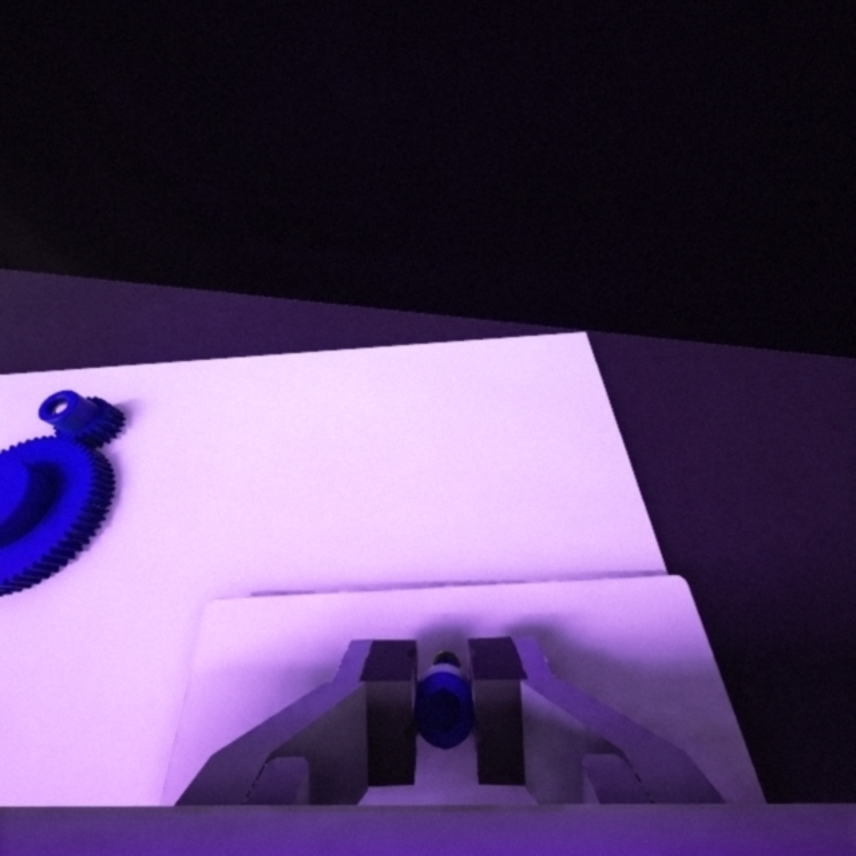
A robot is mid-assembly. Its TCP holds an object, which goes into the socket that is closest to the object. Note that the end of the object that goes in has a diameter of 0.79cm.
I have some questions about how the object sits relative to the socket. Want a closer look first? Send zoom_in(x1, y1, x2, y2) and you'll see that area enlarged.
zoom_in(370, 600, 510, 740)
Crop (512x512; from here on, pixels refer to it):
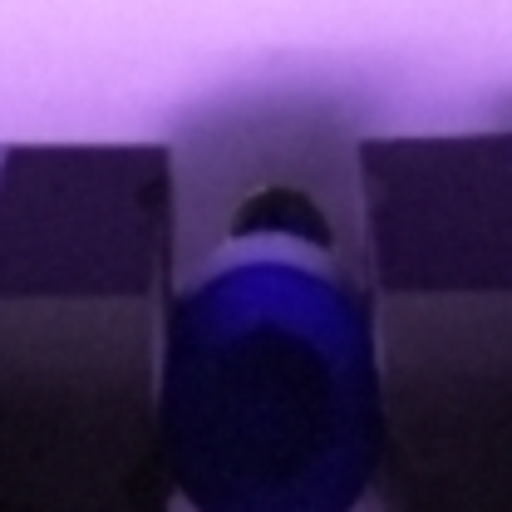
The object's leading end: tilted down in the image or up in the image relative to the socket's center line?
Up
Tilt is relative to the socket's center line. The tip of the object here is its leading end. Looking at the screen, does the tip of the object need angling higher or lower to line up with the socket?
Lower
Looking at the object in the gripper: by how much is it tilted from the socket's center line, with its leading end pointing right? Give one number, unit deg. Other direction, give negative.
0
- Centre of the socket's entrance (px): (278,255)
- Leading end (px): (279,270)
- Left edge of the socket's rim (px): (219,255)
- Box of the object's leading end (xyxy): [224, 206, 333, 336]
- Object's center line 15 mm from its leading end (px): (274,330)
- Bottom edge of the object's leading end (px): (280,337)
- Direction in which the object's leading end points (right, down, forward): [0.07, 0.39, 0.92]
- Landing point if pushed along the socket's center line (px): (280,259)
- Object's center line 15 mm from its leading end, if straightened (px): (275,301)
